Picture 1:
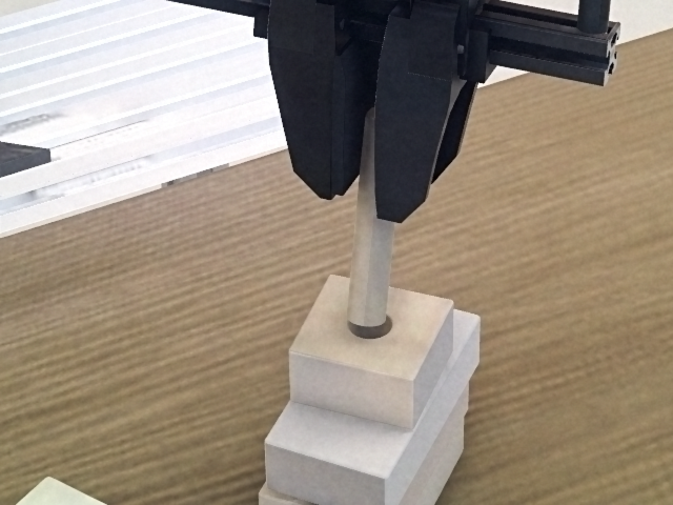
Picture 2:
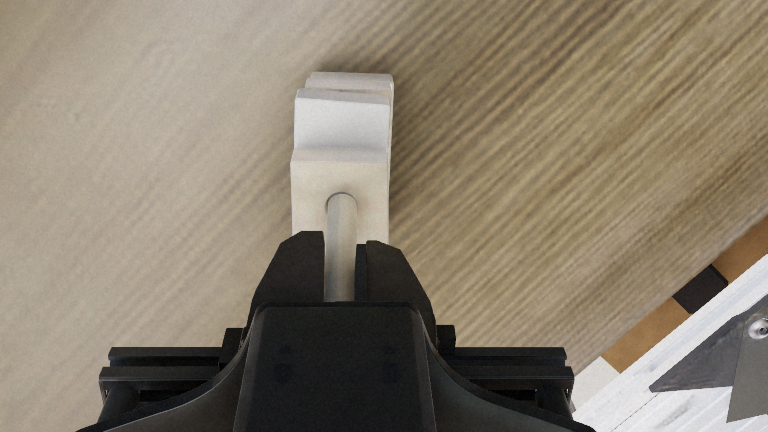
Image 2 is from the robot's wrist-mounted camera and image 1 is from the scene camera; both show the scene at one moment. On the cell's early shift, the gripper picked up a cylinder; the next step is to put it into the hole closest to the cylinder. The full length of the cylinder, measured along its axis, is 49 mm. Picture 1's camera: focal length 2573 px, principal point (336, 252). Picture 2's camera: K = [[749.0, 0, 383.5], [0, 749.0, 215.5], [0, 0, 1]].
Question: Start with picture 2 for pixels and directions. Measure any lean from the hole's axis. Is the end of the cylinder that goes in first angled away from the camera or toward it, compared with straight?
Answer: toward

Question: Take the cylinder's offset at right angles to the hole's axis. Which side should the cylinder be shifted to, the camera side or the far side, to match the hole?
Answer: The far side, 1.6 mm.
